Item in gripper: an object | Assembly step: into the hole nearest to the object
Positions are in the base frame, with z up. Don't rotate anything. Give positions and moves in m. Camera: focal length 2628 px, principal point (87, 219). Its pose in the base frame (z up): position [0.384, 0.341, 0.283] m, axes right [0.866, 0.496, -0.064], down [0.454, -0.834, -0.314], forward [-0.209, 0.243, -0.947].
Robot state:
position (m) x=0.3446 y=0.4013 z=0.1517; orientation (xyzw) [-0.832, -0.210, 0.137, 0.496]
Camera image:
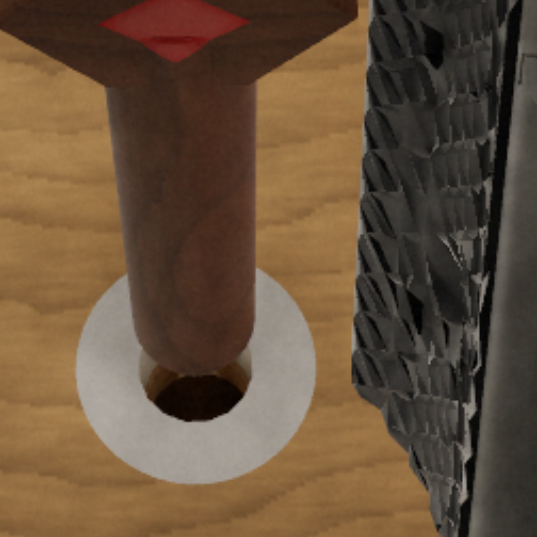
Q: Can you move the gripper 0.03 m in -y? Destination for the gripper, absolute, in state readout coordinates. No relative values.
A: x=0.3446 y=0.3713 z=0.1517
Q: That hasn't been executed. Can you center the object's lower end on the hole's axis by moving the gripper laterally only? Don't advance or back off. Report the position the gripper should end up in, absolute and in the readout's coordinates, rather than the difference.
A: x=0.3428 y=0.4035 z=0.1517
